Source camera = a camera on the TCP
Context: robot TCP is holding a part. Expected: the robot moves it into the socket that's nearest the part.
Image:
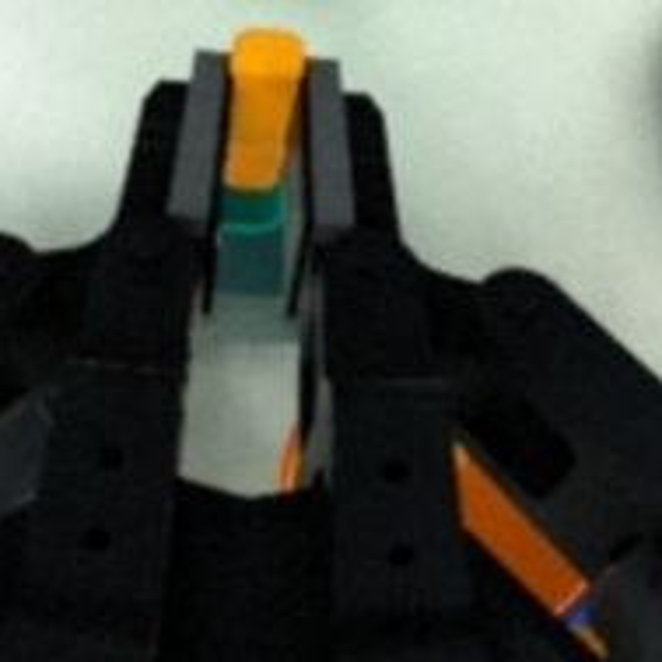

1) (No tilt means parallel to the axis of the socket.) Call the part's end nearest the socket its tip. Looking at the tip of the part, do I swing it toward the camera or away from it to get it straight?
Toward
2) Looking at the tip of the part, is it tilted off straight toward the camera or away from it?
Away
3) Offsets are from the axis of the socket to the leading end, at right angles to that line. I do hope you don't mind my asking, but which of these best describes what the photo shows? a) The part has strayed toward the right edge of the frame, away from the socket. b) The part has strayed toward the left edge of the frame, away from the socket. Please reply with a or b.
a
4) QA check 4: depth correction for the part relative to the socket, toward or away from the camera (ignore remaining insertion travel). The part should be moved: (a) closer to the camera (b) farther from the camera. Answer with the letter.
b
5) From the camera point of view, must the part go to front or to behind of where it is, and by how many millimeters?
To behind, 3 mm
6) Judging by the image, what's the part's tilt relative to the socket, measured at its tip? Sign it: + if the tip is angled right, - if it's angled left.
-3°
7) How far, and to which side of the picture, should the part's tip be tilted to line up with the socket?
3° to the right
